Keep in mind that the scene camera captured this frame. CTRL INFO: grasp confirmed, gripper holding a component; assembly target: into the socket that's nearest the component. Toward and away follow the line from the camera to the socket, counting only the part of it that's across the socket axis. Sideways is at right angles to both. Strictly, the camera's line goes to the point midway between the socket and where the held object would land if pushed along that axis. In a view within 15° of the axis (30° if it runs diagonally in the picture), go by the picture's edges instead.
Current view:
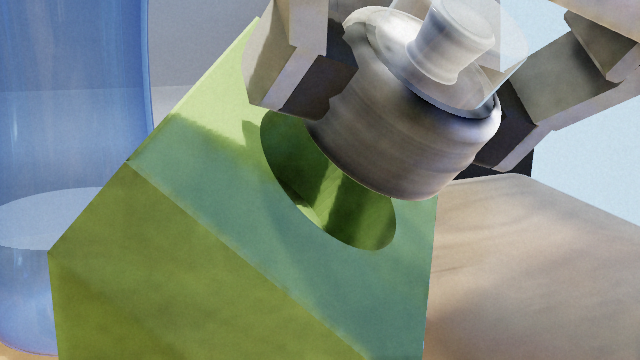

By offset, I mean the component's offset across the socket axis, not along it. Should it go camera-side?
Yes.
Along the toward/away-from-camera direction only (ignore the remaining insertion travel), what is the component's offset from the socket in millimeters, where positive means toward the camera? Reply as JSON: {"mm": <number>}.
{"mm": -2.9}
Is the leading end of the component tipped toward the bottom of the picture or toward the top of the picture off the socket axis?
down
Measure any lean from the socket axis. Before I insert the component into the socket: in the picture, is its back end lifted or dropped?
Lifted
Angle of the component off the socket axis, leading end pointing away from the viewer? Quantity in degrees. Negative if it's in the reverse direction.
7.7
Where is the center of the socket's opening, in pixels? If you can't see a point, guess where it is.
(331, 174)
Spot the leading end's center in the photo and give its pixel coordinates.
(372, 135)
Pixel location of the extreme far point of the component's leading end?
(401, 107)
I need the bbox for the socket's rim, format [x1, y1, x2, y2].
[260, 105, 395, 250]
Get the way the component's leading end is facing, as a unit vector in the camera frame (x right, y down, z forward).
[-0.49, 0.64, 0.59]
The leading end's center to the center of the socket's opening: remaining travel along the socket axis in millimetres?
13.0 mm
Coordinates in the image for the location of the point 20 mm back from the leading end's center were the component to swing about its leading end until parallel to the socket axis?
(435, 78)
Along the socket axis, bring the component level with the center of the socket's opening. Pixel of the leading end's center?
(334, 170)
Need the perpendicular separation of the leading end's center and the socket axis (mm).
3.0
